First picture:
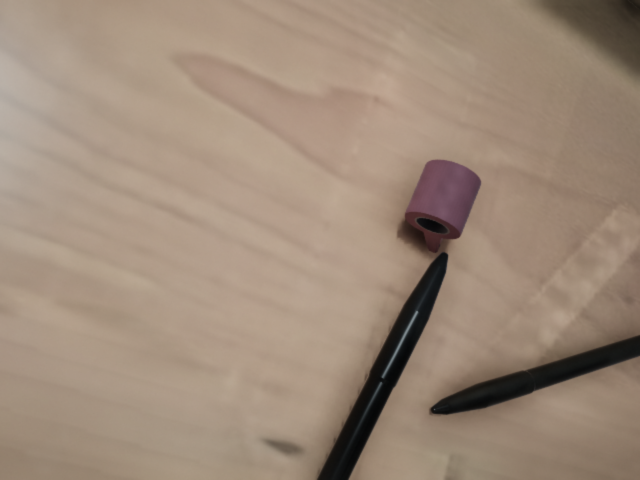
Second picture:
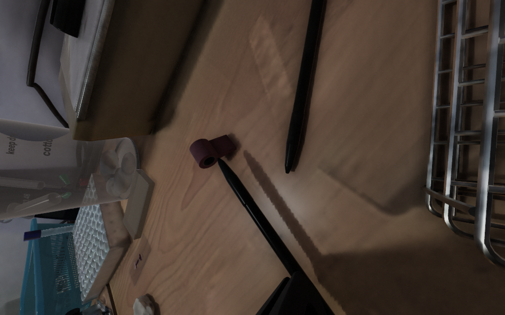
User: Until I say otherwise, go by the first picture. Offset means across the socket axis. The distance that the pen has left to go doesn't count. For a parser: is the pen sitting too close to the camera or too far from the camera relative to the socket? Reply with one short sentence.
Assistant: It is too far from the camera.

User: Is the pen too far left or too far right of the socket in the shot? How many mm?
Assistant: Right, 6.5 mm

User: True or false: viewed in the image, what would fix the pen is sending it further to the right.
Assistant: False

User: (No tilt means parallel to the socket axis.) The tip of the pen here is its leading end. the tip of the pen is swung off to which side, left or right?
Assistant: right
